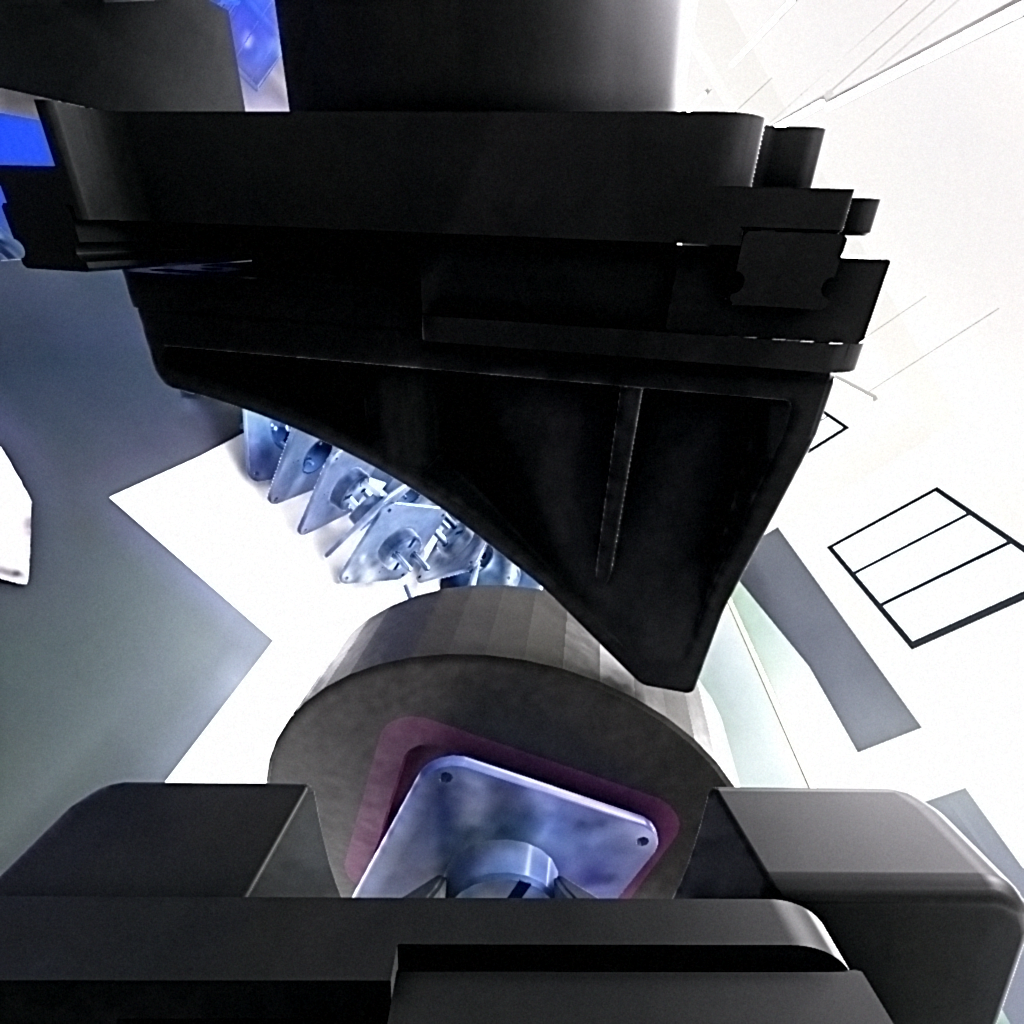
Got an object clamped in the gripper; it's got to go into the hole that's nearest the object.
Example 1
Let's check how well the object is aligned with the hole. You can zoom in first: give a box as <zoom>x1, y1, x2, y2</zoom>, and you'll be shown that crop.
<zoom>260, 524, 760, 1024</zoom>
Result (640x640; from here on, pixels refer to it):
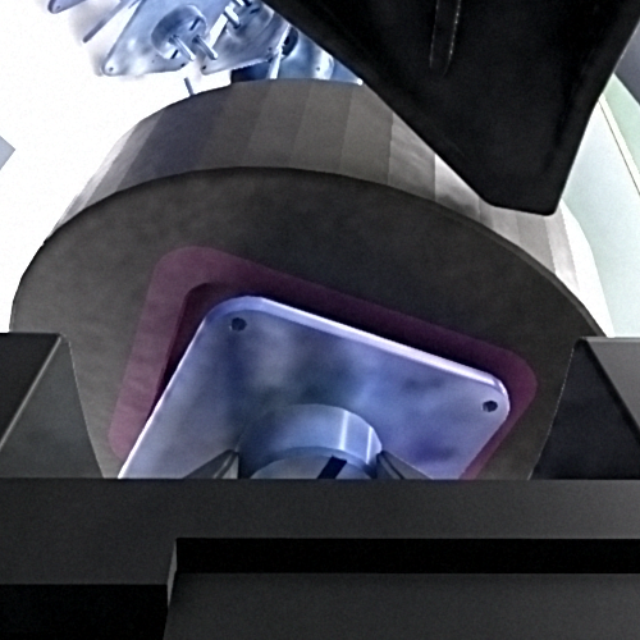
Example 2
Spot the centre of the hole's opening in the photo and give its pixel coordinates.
[302, 417]
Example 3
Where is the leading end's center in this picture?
[308, 440]
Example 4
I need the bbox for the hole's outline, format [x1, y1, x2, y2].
[135, 270, 504, 539]
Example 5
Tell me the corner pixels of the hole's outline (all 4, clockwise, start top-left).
[192, 270], [504, 377], [392, 539], [135, 451]
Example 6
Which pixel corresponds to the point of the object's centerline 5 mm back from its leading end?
[308, 464]
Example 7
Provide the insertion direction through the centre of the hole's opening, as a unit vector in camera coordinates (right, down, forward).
[0.14, -0.41, 0.90]
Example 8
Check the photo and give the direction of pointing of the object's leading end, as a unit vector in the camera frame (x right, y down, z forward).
[-0.03, -0.36, 0.93]
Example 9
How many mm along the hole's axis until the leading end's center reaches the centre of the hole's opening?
9.8 mm
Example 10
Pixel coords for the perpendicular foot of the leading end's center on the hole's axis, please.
[294, 463]
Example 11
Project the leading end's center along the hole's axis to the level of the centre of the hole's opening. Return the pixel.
[315, 395]
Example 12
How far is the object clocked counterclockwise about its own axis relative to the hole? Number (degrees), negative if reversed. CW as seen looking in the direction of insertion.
-8
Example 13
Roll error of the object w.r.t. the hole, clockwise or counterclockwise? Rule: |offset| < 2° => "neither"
Clockwise
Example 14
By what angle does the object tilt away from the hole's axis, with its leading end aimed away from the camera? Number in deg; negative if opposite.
4
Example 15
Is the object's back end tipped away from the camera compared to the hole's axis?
No
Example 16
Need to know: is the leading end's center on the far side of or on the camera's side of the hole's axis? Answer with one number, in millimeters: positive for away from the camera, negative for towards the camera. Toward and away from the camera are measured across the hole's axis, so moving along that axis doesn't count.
-8.8
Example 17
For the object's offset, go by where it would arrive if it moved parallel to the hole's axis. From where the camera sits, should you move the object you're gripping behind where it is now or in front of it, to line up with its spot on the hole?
Behind
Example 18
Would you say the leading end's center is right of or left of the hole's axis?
Right
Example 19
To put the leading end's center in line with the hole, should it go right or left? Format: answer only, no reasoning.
Left
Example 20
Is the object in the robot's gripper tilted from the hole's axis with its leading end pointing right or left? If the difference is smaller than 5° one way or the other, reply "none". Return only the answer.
Left
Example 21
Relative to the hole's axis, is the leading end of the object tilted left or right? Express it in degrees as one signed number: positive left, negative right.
9
